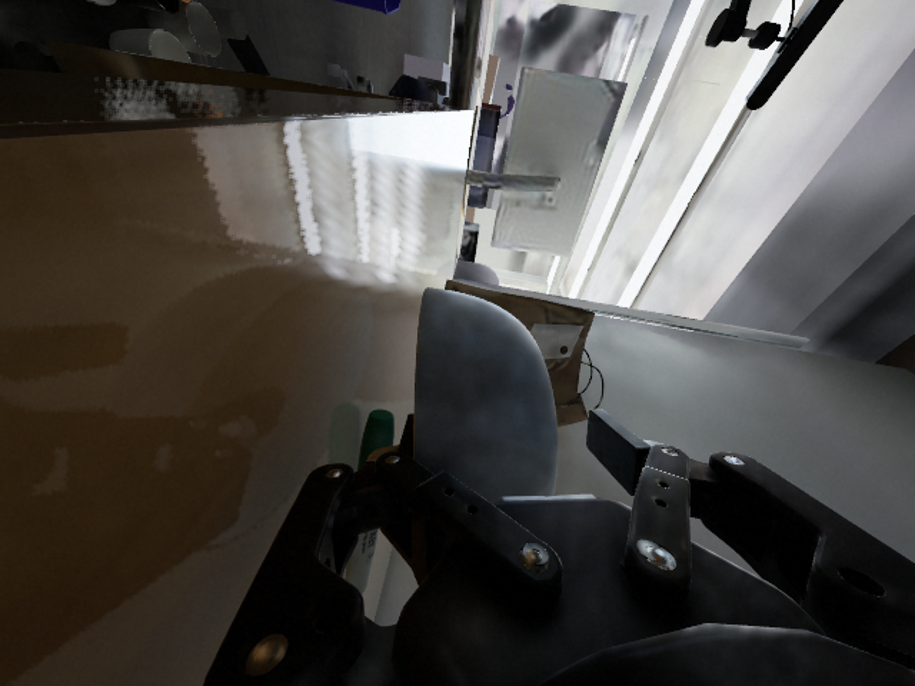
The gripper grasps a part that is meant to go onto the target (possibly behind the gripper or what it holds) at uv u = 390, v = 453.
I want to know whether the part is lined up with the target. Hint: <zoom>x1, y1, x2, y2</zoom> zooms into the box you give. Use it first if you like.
<zoom>230, 156, 760, 686</zoom>
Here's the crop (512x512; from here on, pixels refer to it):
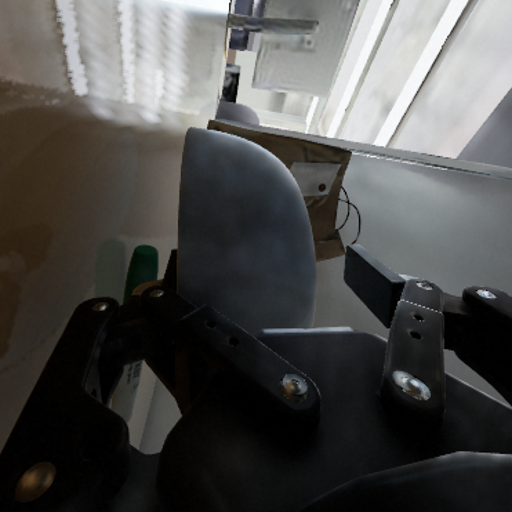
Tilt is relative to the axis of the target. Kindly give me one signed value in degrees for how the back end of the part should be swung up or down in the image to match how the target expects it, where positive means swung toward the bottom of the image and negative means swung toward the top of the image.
+11°
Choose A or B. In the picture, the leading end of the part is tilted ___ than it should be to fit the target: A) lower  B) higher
A
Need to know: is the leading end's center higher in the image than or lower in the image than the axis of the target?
Higher
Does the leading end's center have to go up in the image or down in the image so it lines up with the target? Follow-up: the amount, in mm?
24.1 mm down
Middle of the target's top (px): [154, 287]
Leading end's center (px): [191, 256]
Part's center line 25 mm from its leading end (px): [228, 255]
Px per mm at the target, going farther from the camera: 0.3
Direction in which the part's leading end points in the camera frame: [-1.00, 0.01, -0.03]
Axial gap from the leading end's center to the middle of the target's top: 20.4 mm
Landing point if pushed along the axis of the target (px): [162, 251]
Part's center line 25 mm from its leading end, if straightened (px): [227, 263]
